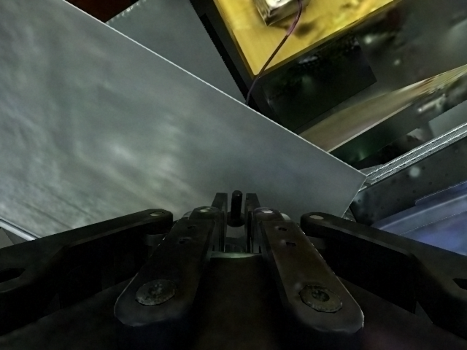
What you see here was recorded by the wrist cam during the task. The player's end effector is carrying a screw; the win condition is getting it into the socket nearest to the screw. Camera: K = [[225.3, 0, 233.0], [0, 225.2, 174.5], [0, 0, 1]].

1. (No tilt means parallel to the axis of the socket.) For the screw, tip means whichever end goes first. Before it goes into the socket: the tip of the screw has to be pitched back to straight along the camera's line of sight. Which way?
Toward the lens

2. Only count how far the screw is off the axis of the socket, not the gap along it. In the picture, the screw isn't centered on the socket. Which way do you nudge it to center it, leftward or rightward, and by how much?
Leftward, 2 mm
